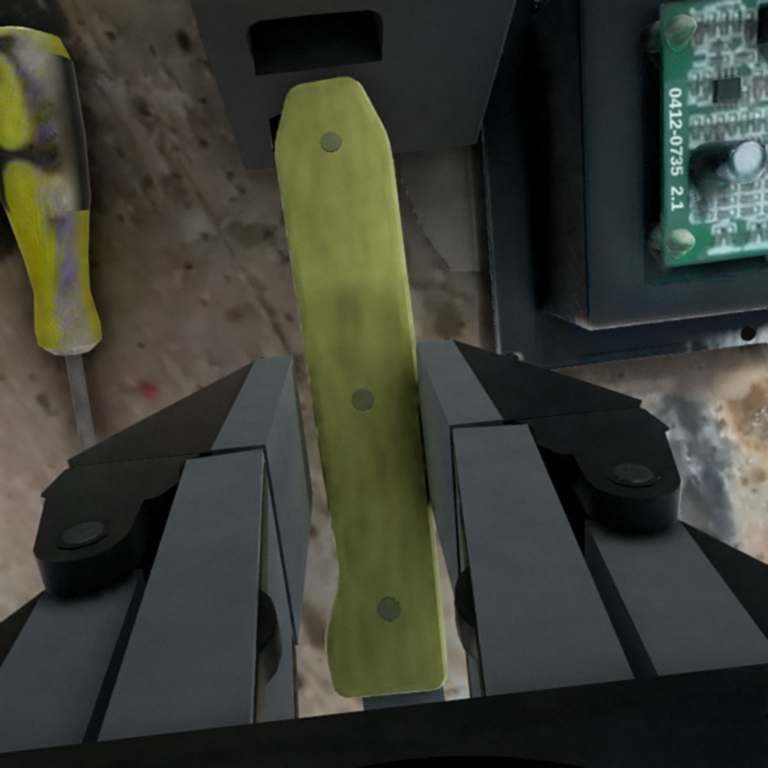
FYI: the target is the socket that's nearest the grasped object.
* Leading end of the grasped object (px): [324, 89]
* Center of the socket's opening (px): [316, 43]
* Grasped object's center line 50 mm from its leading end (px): [357, 347]
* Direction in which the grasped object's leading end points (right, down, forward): [-0.13, -0.99, 0.11]
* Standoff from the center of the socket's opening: 10.7 mm
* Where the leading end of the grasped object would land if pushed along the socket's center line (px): [317, 42]

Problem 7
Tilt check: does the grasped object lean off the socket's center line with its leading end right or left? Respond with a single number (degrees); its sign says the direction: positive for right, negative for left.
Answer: 1

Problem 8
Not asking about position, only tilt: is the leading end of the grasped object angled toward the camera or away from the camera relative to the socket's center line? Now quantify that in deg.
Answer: Toward, 7°

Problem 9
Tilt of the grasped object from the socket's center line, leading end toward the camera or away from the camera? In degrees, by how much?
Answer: Toward, 7°

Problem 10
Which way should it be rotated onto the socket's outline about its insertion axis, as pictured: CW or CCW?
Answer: CW

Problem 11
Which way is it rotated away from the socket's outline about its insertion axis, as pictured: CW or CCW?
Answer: CCW

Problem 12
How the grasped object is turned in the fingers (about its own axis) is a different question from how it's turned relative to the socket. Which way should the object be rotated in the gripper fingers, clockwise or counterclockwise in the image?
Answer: Clockwise

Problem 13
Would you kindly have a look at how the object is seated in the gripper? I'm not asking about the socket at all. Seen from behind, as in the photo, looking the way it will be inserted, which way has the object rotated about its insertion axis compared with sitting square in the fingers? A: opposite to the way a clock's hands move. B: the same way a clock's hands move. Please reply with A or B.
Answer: A
